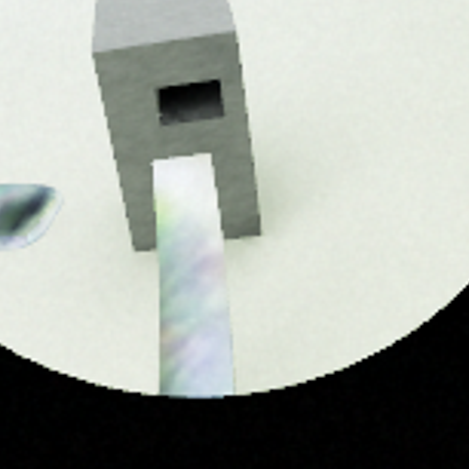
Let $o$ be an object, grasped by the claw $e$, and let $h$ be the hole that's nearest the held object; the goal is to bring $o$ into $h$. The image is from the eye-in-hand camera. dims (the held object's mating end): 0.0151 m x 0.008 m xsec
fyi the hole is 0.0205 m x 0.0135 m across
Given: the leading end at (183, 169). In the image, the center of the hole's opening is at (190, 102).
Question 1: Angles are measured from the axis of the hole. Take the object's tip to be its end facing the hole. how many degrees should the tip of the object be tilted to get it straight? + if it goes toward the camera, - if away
-5.5°
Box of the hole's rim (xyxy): [154, 78, 225, 126]
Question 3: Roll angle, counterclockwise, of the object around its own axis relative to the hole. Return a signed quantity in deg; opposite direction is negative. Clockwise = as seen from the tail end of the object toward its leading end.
-1.2
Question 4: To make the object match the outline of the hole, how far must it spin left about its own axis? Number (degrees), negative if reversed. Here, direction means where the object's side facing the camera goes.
1.2
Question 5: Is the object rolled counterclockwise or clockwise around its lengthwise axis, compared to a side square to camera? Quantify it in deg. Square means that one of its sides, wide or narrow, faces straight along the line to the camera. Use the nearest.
Counterclockwise, 1.9°
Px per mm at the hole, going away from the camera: 2.9
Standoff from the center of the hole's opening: 51.4 mm
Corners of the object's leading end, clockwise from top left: (152, 160), (210, 153), (213, 178), (156, 185)
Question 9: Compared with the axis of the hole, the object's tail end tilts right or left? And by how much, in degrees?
Right, 0.1°
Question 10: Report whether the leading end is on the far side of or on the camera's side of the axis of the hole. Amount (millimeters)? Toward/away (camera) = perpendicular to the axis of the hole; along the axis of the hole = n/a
Camera's side, 5.7 mm
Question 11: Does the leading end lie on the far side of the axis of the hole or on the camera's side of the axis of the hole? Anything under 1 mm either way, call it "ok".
Camera's side
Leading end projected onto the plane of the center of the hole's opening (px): (174, 87)
